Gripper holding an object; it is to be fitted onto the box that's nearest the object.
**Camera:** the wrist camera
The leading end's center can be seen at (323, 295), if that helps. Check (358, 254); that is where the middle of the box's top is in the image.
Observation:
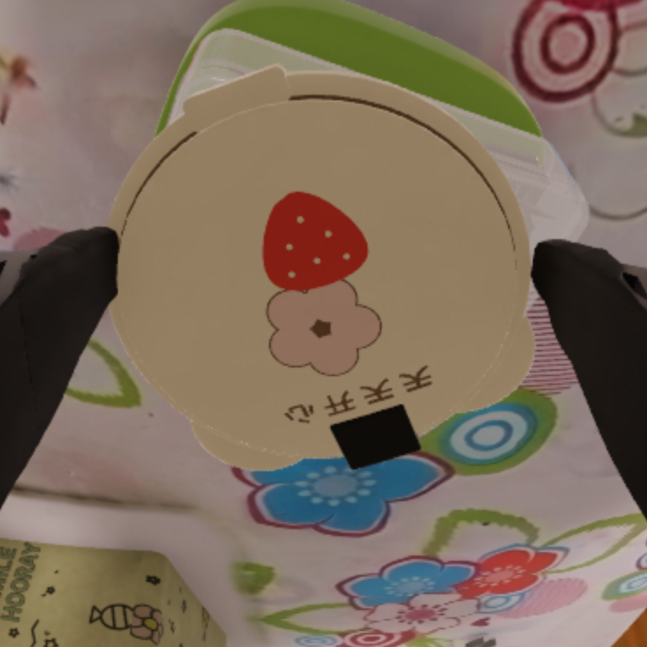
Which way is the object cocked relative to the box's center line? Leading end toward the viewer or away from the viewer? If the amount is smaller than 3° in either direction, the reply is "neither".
away
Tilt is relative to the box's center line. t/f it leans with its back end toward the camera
true
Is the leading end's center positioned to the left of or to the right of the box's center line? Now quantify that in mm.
left, 7.2 mm
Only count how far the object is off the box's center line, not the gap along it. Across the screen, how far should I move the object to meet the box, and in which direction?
7.2 mm to the right
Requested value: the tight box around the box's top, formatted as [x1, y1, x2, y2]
[117, 59, 605, 380]
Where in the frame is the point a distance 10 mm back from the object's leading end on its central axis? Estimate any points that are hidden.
(324, 321)
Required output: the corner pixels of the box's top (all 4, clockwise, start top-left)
(187, 59), (605, 203), (476, 380), (117, 286)
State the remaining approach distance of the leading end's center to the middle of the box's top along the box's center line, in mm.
12.3 mm
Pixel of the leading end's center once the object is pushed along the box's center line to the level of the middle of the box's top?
(322, 255)
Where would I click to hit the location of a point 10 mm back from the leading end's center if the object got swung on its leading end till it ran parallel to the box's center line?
(324, 332)
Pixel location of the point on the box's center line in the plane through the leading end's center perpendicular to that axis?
(362, 294)
